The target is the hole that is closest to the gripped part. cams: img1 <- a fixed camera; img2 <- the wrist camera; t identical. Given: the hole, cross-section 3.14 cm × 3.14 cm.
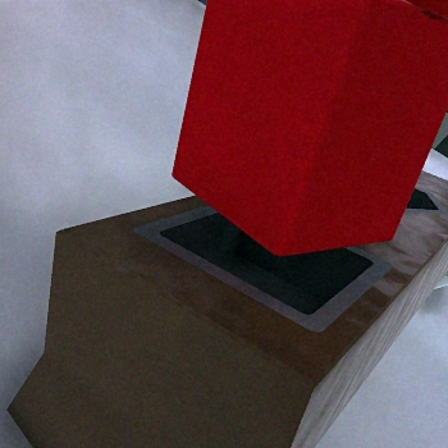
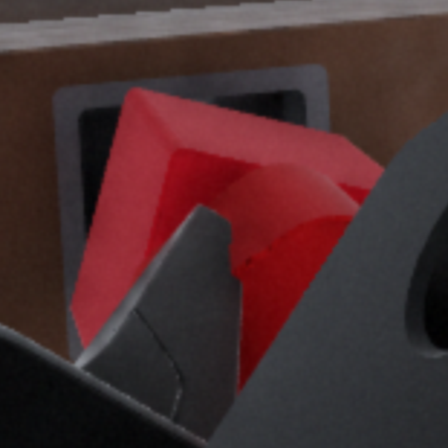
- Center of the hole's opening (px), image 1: (273, 248)
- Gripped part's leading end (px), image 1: (283, 208)
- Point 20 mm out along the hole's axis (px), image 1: (304, 148)
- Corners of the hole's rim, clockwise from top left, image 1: (156, 232), (250, 202), (375, 262), (309, 316)
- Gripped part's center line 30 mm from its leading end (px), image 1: (336, 37)
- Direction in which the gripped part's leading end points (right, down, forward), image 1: [-0.27, 0.87, 0.42]
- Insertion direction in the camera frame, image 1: [-0.26, 0.87, 0.42]
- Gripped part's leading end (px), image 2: (209, 224)
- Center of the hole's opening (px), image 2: (199, 213)
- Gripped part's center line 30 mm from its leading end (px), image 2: (259, 294)
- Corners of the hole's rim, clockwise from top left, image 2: (77, 109), (305, 88), (316, 313), (92, 339)
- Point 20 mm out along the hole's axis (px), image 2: (228, 254)
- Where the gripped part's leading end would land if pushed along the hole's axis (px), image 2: (198, 209)
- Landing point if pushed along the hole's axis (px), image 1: (271, 247)

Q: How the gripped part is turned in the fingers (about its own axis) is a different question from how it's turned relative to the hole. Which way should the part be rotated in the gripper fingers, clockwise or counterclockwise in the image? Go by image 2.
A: Clockwise

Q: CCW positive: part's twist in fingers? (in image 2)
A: +18°

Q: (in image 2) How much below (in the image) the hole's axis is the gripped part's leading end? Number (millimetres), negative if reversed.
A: -0.6

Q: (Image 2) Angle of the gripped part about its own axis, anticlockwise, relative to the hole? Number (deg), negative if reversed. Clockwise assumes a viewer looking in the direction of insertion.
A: -18

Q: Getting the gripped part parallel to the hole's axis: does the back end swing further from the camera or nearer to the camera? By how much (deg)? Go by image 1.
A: 0 degrees
